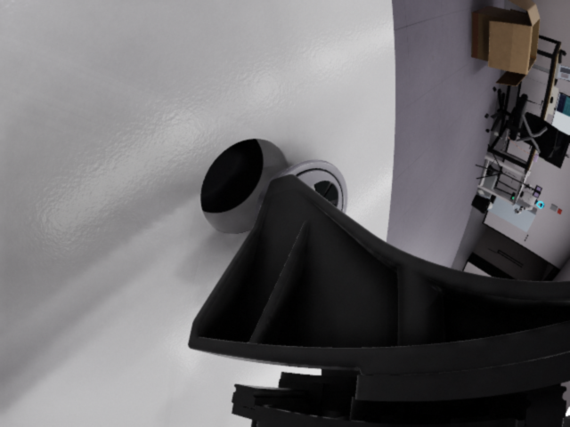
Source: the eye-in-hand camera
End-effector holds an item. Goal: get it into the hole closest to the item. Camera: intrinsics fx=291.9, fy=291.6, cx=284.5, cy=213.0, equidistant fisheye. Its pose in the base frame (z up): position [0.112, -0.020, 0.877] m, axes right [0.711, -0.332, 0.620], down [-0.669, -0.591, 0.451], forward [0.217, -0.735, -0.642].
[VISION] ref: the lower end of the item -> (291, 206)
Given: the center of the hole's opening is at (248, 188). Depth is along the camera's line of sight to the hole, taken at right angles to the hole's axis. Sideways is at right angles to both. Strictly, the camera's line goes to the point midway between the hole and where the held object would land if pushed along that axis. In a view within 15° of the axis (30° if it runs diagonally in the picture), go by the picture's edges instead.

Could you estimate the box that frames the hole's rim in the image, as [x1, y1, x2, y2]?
[200, 138, 288, 233]
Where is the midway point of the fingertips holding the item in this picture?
(314, 211)
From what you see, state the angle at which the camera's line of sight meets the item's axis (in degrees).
43
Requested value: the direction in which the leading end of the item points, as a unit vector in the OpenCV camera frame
[-0.58, -0.36, 0.73]
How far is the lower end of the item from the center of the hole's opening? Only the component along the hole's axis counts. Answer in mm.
8.2 mm
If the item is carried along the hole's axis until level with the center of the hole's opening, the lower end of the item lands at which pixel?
(282, 200)
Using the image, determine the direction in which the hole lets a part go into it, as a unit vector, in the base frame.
[0.00, 0.00, -1.00]
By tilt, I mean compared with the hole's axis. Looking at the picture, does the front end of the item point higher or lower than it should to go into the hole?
lower
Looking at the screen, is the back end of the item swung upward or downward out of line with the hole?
upward
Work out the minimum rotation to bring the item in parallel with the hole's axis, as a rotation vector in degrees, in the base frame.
[7, 0, 0]
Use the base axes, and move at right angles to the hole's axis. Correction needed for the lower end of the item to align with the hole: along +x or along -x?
-x
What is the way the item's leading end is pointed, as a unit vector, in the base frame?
[-0.01, -0.13, -0.99]
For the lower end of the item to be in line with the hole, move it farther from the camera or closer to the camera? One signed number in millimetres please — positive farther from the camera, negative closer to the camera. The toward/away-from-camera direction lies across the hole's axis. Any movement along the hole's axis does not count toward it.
-26.5
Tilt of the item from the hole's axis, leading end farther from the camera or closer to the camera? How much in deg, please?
7 deg farther
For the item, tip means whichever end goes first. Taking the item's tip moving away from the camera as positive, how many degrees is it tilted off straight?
7°
